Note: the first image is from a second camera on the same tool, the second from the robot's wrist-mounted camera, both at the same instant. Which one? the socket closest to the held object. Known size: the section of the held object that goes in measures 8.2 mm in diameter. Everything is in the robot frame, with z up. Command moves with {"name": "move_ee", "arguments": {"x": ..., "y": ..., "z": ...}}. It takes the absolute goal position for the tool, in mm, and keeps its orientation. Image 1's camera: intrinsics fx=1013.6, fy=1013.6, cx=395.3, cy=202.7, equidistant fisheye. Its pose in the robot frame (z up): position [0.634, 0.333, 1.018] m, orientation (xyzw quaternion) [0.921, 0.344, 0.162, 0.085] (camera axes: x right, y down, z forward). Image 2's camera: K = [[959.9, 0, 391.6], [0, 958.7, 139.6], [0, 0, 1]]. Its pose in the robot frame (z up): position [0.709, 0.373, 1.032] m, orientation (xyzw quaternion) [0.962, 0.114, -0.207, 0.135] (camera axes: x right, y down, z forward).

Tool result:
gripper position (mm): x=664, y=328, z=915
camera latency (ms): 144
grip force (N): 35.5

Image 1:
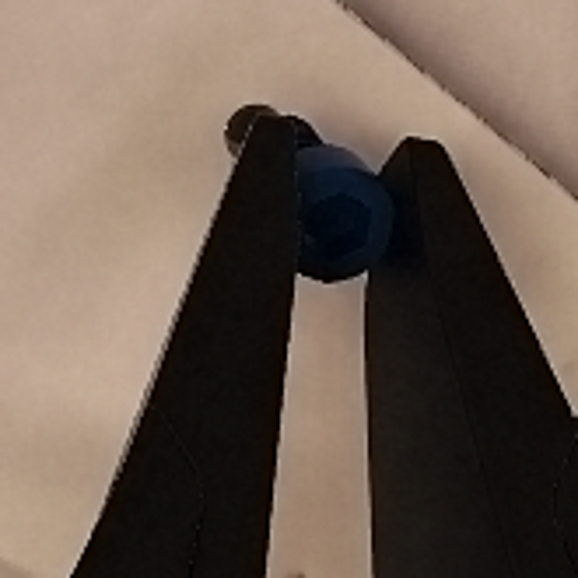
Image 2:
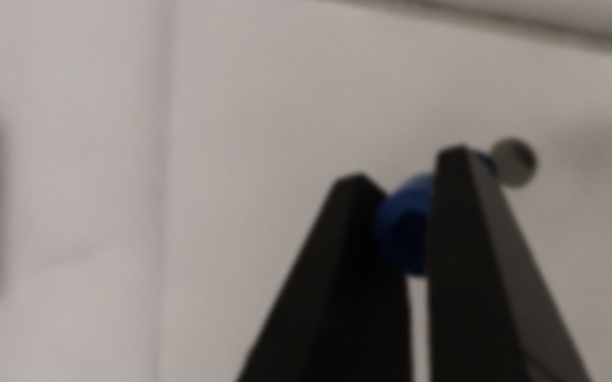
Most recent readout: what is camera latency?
144 ms
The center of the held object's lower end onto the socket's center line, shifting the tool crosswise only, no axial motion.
{"name": "move_ee", "arguments": {"x": 665, "y": 325, "z": 915}}
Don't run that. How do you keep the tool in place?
{"name": "move_ee", "arguments": {"x": 664, "y": 328, "z": 915}}
